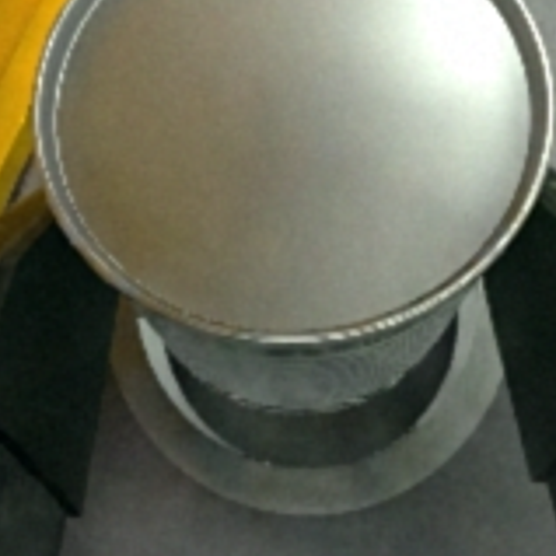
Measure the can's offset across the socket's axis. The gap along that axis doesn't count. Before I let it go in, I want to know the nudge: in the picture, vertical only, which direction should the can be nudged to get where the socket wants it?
Down

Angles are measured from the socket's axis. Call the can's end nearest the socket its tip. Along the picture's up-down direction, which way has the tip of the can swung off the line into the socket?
Downward

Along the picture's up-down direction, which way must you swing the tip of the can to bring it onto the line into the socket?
Upward

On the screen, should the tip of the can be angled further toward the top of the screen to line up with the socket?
Yes

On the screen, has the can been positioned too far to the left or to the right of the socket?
It has been positioned too far to the left.

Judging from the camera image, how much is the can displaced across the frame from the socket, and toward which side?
1.2 mm toward the left
